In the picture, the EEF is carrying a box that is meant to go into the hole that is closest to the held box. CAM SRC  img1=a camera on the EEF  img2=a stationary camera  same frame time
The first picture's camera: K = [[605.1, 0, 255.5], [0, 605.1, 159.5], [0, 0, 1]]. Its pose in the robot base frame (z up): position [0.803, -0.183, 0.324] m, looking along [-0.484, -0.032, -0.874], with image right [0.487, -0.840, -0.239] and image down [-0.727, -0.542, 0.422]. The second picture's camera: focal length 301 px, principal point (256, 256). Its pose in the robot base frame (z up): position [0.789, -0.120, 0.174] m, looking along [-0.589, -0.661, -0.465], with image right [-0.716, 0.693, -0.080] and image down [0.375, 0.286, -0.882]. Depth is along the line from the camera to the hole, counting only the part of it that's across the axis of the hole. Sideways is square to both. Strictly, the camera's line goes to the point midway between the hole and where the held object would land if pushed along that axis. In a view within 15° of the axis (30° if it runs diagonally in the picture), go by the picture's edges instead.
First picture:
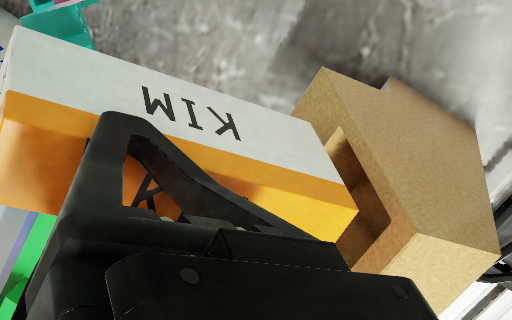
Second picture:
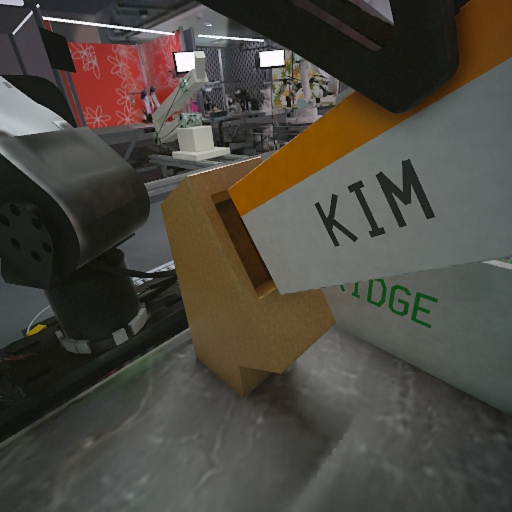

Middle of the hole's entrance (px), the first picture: (341, 197)
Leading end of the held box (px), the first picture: (313, 191)
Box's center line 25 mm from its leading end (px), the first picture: (260, 176)
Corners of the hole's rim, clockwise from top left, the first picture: (339, 125), (392, 221), (342, 278), (300, 178)
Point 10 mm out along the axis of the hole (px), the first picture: (321, 191)
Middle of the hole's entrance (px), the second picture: (257, 237)
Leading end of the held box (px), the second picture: (274, 232)
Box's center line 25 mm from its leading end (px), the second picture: (309, 216)
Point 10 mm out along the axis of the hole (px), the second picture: (268, 232)
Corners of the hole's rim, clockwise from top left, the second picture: (209, 195), (255, 180), (298, 273), (259, 299)
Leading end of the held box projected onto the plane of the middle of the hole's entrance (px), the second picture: (260, 238)
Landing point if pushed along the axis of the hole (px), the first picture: (338, 197)
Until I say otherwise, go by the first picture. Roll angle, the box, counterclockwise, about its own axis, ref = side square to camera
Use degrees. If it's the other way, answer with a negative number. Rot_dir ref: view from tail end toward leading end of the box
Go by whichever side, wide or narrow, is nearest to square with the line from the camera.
-32.5
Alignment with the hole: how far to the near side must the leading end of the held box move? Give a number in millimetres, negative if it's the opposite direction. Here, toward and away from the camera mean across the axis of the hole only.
2
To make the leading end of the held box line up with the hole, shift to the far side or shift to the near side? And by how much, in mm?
2 mm to the near side
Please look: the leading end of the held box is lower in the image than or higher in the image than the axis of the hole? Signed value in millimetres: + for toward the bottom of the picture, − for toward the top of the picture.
0
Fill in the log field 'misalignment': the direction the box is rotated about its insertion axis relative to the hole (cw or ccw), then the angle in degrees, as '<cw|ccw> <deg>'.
ccw 2.3
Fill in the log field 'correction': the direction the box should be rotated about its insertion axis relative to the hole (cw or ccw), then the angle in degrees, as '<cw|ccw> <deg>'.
cw 2.3
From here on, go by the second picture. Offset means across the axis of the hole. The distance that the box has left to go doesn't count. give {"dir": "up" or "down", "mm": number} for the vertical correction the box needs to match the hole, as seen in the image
{"dir": "up", "mm": 1}
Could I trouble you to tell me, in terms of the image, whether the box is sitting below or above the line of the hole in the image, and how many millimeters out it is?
Below, 1 mm
